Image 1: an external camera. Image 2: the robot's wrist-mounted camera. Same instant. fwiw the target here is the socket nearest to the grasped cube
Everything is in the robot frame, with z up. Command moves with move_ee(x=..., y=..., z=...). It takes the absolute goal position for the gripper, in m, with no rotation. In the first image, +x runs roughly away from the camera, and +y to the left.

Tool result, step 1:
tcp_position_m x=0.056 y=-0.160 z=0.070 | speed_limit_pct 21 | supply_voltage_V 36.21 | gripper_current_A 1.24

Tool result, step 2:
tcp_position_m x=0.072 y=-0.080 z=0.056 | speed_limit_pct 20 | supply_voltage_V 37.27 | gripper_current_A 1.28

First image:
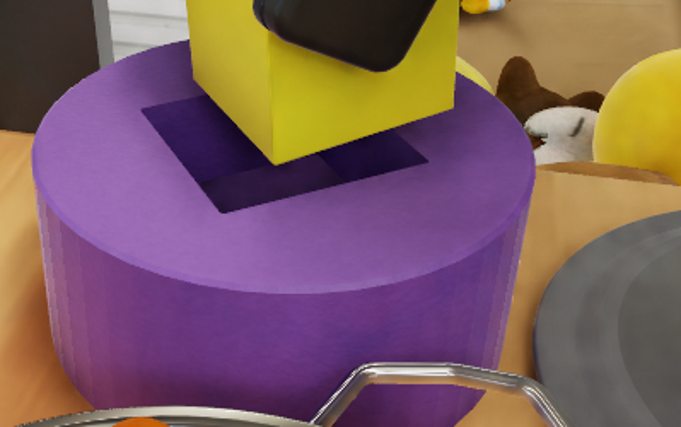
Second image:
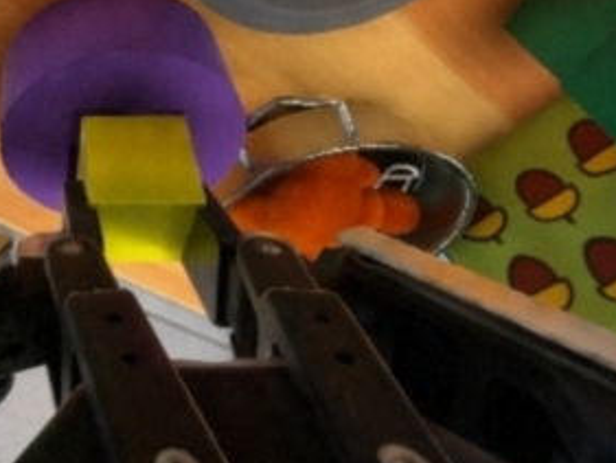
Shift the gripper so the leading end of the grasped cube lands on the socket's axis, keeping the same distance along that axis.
move_ee(x=0.069, y=-0.074, z=0.056)
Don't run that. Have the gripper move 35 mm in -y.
move_ee(x=0.072, y=-0.115, z=0.056)
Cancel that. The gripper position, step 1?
x=0.056 y=-0.160 z=0.070
